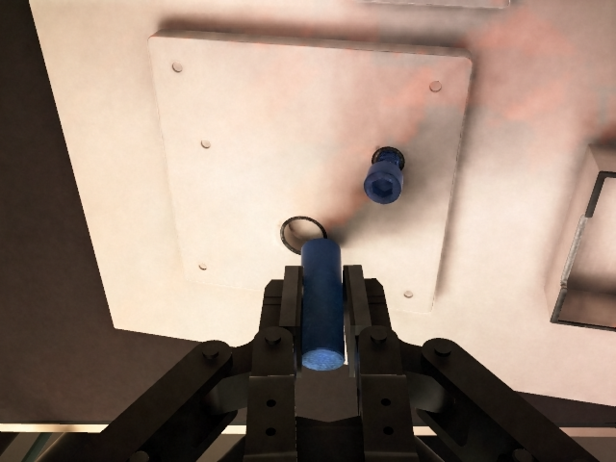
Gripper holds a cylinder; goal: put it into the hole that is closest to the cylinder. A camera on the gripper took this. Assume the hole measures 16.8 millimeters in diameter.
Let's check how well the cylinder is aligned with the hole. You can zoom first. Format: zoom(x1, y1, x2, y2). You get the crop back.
zoom(230, 180, 430, 380)
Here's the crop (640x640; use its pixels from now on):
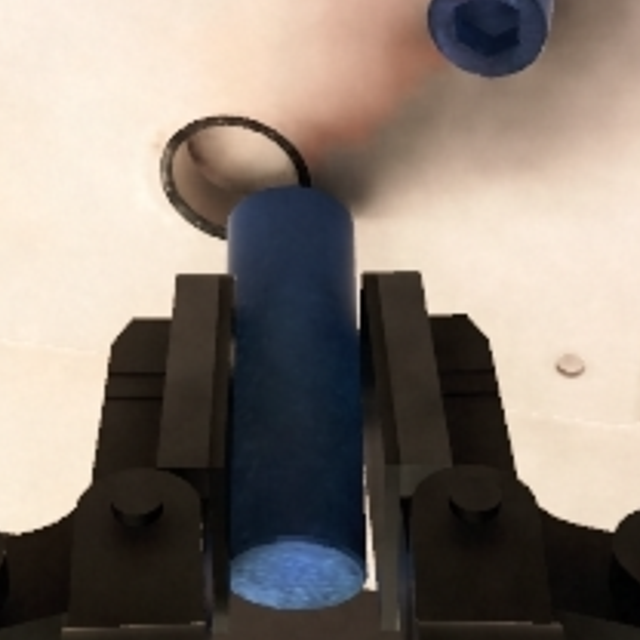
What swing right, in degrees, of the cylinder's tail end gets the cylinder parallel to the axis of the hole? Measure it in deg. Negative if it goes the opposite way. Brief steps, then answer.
Leading end at x=290, y=224
30 mm back along its center line: x=292, y=426
If it were straight, that would be at x=241, y=382
The difference has a component of 63.6 px right
At about 8.85 px/mm, that's 63.6 / 8.85 = 7.2 mm
Its tail end leans asin(7.2 / 30) = 14° that way, so its leading end points left
Answer: -14
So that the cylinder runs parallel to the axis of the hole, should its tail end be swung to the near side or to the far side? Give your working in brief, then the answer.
Leading end at x=290, y=224
30 mm back along its center line: x=292, y=426
If it were straight, that would be at x=241, y=382
The difference has a component of 33.4 px to the far side
At about 6.47 px/mm, that's 33.4 / 6.47 = 5.2 mm
Its tail end leans asin(5.2 / 30) = 10° that way, so its leading end points to the near side
Answer: Near side
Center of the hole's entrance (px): x=234, y=180
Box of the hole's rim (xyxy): [171, 125, 299, 233]
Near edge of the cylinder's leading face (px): x=308, y=183
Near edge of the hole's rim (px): x=251, y=129
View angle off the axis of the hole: 37°
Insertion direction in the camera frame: [0.20, -0.56, 0.80]
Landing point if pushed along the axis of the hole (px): x=299, y=198
